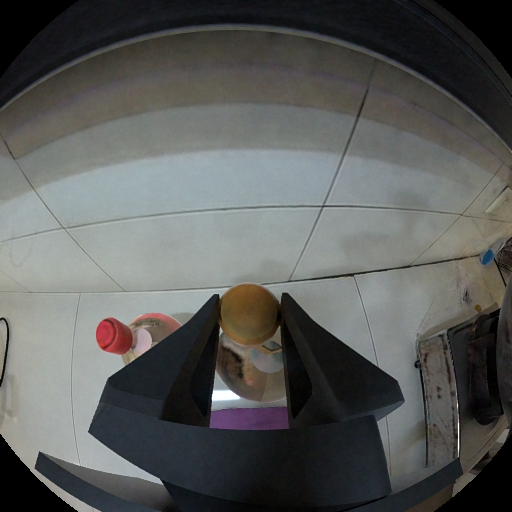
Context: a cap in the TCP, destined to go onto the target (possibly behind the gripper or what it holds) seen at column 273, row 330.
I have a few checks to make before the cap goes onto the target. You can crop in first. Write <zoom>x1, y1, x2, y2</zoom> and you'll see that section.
<zoom>190, 250, 360, 420</zoom>
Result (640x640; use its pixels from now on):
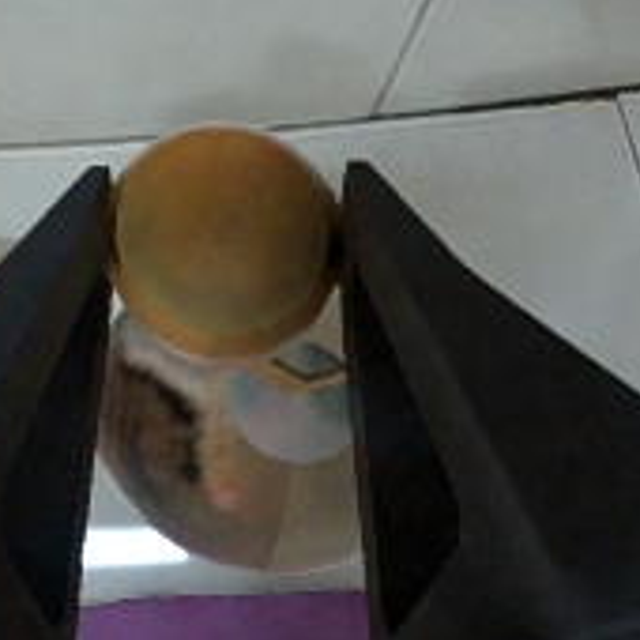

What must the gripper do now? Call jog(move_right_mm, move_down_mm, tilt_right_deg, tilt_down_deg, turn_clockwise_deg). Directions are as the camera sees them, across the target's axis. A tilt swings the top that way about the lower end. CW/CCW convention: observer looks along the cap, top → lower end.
jog(15.5, 4.4, 0, -3, 0)

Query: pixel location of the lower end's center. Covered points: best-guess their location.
(227, 271)

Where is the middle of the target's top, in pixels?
(316, 301)

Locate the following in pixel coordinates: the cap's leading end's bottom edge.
(226, 371)

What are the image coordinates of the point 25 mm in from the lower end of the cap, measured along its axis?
(233, 236)

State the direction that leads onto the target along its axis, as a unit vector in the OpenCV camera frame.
[-0.07, 0.52, 0.85]

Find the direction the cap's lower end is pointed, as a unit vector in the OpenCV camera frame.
[-0.06, 0.48, 0.88]

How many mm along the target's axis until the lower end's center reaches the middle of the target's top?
Can't tell exactly from nearly end-on: probably 0 to 8 mm. A look from the side would help.

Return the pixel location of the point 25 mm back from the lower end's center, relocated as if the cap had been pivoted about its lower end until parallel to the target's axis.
(234, 229)

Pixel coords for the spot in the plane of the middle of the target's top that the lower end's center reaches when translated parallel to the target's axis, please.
(226, 276)
